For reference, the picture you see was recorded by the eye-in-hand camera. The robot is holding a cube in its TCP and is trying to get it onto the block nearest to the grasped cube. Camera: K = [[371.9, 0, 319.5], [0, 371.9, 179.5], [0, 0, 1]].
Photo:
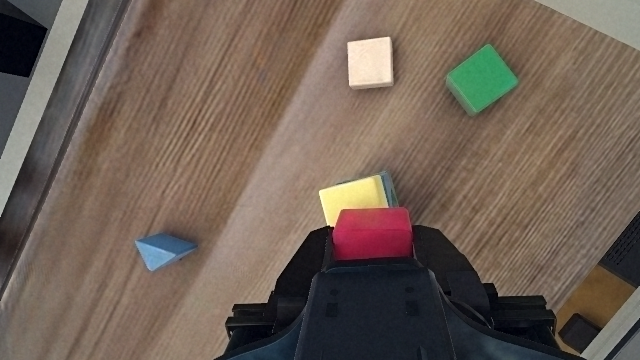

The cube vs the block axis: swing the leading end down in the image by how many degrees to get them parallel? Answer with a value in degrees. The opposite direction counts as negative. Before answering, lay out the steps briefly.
Leading end at x=375, y=237
10 mm back along its center line: x=375, y=246
If it were straight, that would be at x=372, y=242
The difference has a component of 3.9 px down in the image
At about 2.27 px/mm, that's 3.9 / 2.27 = 1.7 mm
Its rear end leans asin(1.7 / 10) = 10° that way, so its leading end points up in the image
So: 10

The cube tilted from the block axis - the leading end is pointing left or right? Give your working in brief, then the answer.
Leading end at x=375, y=237
10 mm back along its center line: x=375, y=246
If it were straight, that would be at x=372, y=242
The difference has a component of 2.7 px right
At about 2.31 px/mm, that's 2.7 / 2.31 = 1.2 mm
Its rear end leans asin(1.2 / 10) = 7° that way, so its leading end points left
So: Left

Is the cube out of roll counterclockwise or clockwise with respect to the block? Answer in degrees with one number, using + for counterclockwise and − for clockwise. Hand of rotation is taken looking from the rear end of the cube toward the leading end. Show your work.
Across its leading end, its midline runs from x=342, y=238 to x=409, y=237
Matched to the block, that would run from x=343, y=245 to x=408, y=230
So it's rolled about 12° clockwise
So: -12

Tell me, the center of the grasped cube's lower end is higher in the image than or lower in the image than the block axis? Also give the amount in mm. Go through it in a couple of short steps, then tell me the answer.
Leading end at x=375, y=237, block at x=359, y=241
Gap along the axis ≈ 11.4 mm
Pushed straight on, it lands at x=378, y=232
Its miss has a component of 9.7 px up in the image
Scale that way ≈ 2.0 px/mm
Offset = 9.7 / 2.0 = 4.8 mm
So: Higher, 4.8 mm

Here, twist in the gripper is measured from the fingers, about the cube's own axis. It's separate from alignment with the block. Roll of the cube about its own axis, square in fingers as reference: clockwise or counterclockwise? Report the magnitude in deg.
Clockwise, 2°
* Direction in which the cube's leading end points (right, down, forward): [0.15, -0.24, 0.96]
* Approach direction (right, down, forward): [0.27, -0.06, 0.96]
